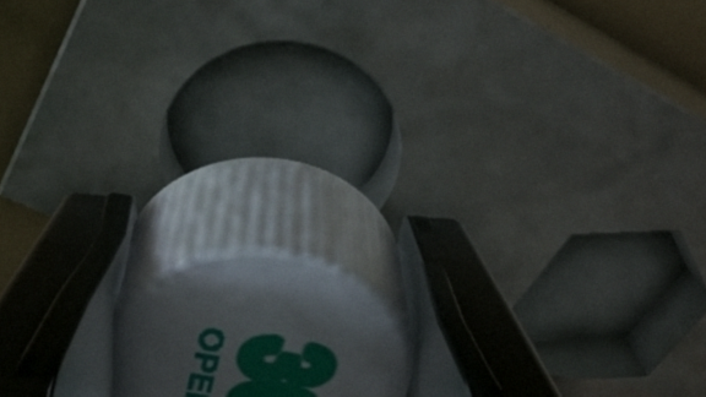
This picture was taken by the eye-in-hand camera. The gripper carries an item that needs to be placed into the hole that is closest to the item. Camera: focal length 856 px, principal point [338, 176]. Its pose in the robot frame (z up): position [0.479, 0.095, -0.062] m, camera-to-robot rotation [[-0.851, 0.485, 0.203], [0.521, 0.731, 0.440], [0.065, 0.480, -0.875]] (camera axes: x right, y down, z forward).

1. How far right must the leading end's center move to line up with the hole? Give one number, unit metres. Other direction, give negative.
0.0022
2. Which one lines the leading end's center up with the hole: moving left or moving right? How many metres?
Right, 0.0022 m
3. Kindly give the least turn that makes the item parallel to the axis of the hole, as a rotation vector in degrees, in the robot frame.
[1, -2, 0]
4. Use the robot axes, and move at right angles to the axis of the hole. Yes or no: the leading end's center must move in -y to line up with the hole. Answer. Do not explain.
Yes
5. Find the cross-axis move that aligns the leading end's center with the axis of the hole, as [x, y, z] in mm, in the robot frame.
[-3.7, -1.6, 0.0]
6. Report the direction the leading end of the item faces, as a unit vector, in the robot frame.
[-0.04, -0.01, -1.00]
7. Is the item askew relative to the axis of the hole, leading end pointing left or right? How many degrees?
Right, 1°
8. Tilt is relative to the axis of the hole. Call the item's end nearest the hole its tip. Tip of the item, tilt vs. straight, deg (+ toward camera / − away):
2°
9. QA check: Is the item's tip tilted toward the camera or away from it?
The tip is tilted 2° toward the camera.
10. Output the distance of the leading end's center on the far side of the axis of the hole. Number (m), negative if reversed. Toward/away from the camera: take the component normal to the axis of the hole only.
0.0034
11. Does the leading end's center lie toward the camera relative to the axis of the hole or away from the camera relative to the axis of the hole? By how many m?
Away, 0.0034 m
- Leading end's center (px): [262, 277]
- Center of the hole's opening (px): [281, 155]
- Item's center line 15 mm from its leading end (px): [256, 374]
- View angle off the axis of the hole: 27°
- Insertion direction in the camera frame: [-0.06, -0.48, 0.87]
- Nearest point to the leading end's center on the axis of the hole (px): [282, 251]
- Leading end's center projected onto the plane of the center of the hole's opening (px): [264, 178]
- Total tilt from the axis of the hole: 2°
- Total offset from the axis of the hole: 0.0040 m
